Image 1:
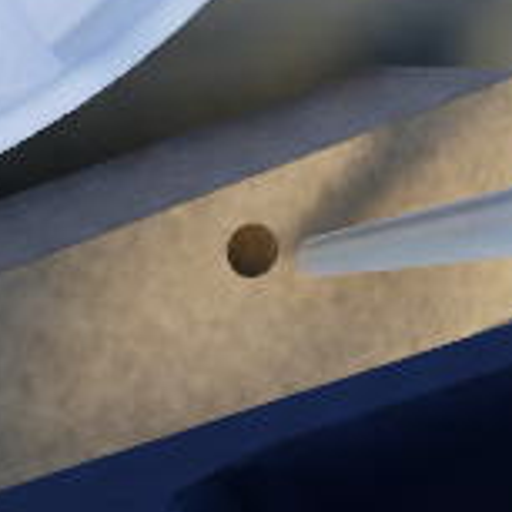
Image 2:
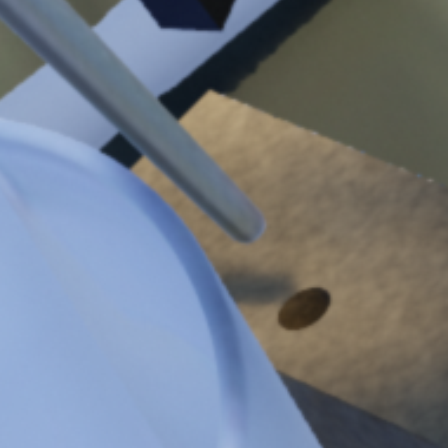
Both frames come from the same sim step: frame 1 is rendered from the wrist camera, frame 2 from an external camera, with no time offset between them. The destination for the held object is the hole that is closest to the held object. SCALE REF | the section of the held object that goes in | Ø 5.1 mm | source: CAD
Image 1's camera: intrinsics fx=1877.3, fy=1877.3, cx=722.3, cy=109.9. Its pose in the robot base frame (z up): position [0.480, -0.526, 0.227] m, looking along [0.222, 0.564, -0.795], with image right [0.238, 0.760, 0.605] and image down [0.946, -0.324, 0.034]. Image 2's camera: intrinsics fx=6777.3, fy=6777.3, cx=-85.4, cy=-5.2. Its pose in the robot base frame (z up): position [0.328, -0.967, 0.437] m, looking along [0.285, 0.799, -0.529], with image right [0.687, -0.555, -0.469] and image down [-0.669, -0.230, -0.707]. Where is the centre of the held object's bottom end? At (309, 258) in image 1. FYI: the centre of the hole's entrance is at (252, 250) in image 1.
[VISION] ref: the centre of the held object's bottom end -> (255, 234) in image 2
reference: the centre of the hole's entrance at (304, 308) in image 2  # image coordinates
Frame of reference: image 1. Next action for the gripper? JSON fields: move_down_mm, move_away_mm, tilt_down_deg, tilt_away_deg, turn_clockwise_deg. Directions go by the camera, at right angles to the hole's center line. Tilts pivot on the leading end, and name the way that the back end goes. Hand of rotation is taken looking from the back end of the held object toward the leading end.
{"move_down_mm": 0.5, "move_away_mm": -2.1, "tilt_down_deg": 9, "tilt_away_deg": 4, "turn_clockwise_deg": 0}
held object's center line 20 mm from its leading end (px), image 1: (395, 243)
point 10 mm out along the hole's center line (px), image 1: (292, 259)
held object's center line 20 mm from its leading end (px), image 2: (139, 116)
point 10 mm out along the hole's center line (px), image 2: (259, 239)
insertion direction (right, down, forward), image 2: [0.47, 0.71, 0.53]
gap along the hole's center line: 9 mm
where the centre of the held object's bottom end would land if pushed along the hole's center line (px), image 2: (296, 298)
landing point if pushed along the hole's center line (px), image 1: (272, 249)
